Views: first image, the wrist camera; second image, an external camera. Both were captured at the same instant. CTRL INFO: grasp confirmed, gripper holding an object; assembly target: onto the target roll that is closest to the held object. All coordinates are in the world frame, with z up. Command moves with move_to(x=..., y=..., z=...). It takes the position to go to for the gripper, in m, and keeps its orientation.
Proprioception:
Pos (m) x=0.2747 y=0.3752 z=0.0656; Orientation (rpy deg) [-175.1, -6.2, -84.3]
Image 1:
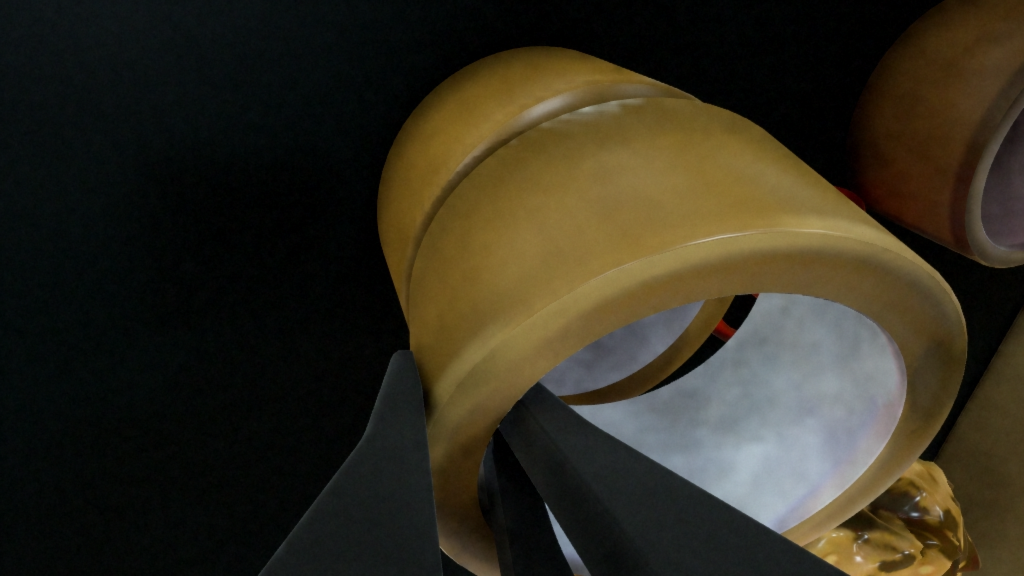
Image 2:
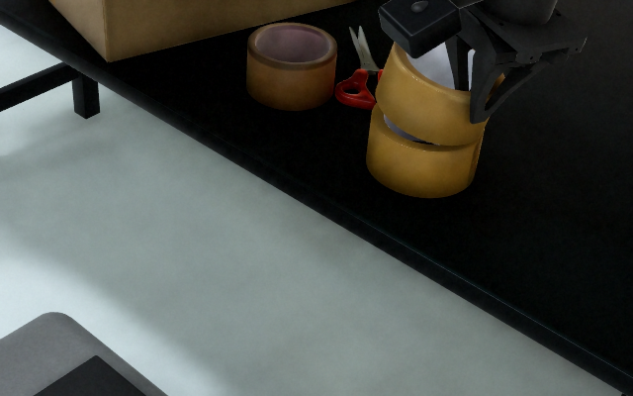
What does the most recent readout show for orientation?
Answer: [-175.1, -6.2, -84.3]

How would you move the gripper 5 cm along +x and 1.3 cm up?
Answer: move_to(x=0.3247, y=0.3752, z=0.0786)
